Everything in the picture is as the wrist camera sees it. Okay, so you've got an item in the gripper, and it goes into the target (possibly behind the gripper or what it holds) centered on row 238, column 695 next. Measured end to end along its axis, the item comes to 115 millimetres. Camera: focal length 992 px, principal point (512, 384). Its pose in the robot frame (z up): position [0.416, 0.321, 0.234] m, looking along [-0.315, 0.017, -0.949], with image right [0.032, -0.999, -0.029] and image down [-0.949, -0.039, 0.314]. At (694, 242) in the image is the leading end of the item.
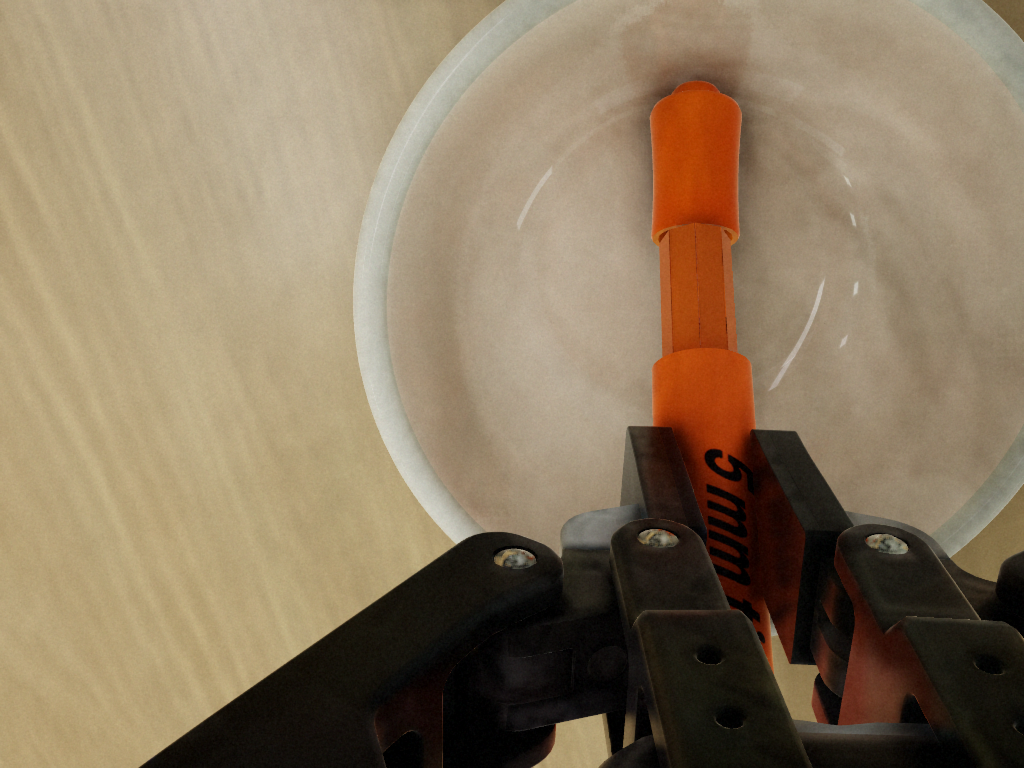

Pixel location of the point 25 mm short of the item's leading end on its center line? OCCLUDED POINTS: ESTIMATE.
(700, 359)
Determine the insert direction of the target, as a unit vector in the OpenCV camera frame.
[0.04, -0.98, 0.20]
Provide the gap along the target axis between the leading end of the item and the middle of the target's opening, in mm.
4
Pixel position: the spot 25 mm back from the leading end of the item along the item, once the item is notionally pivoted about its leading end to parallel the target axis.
(694, 368)
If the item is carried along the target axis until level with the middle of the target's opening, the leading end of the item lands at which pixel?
(694, 220)
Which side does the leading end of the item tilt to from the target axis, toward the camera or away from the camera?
away
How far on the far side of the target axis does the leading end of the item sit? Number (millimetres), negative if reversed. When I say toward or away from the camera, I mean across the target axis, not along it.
-10
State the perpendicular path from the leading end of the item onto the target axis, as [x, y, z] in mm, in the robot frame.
[-4.9, -1.8, -8.5]
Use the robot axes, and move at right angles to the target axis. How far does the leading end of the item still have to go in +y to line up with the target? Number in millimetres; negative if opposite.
-2
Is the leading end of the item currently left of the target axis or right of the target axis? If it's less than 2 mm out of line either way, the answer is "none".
none
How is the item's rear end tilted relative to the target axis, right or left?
right
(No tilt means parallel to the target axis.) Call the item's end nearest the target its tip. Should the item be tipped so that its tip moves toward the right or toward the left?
Its tip should move toward the right.
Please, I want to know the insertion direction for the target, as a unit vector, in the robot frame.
[0.86, 0.00, -0.50]
